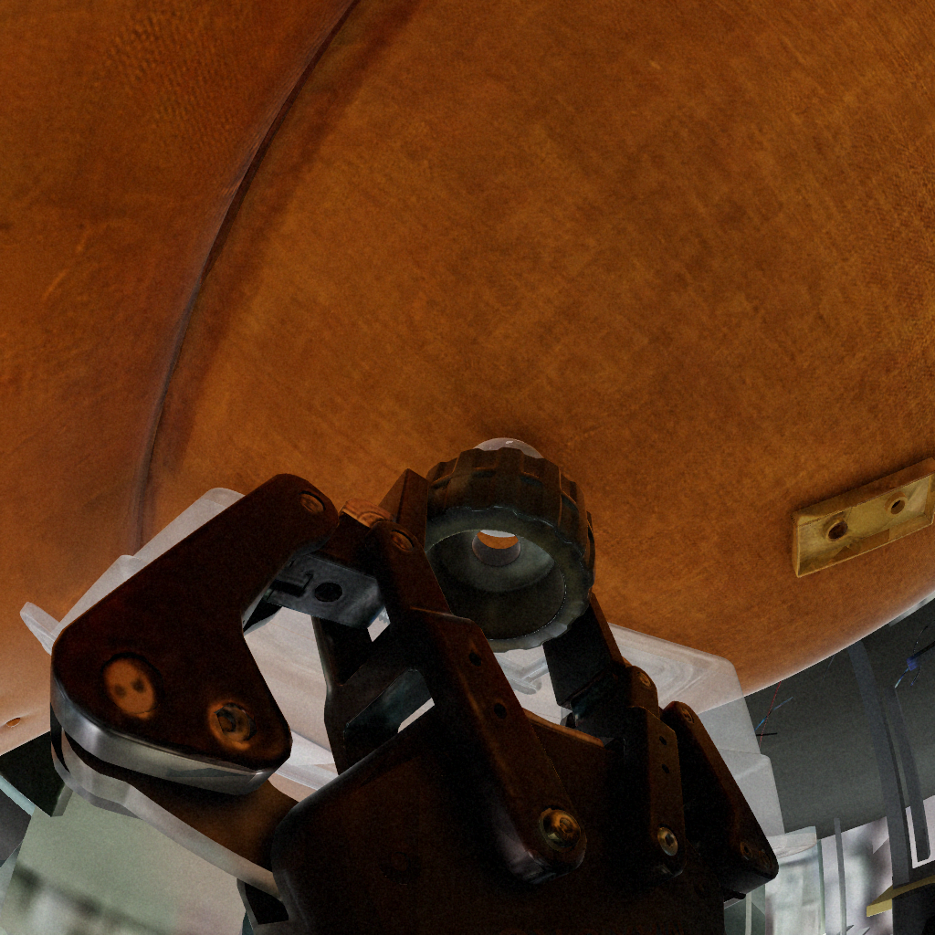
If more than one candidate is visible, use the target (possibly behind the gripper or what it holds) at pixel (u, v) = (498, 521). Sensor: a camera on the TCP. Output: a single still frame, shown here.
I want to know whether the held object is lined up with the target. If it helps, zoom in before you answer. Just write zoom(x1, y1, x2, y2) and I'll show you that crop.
zoom(380, 370, 660, 650)
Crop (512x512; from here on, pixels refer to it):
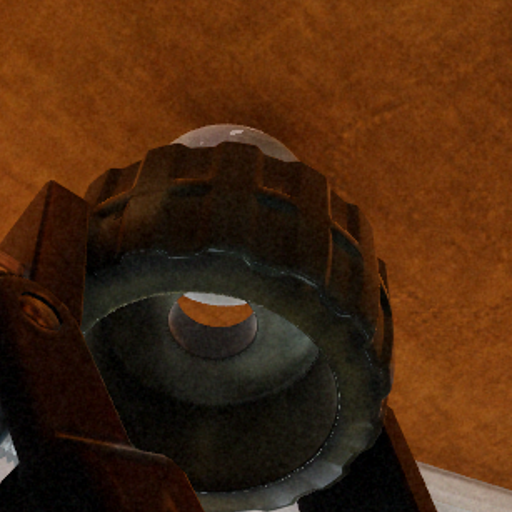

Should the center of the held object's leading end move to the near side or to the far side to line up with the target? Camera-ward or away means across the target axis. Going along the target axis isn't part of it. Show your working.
Leading end at (217, 290), target at (216, 277)
Gap along the axis ≈ 5.9 mm
Pushed straight on, it lands at (220, 268)
Its miss has a component of 10.6 px to the near side
Scale that way ≈ 3.81 px/mm
Offset = 10.6 / 3.81 = 2.8 mm
Final answer: far side

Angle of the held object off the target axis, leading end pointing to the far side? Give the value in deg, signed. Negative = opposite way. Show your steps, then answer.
If it were straight, the held object would be seen about 46° from end-on
It's seen about 36° from end-on
Its tail end leans 46 - 36 = 10° to the near side, so its leading end points to the far side
Final answer: 10
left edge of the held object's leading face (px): (52, 264)
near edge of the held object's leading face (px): (240, 139)
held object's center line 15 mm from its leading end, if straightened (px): (207, 354)
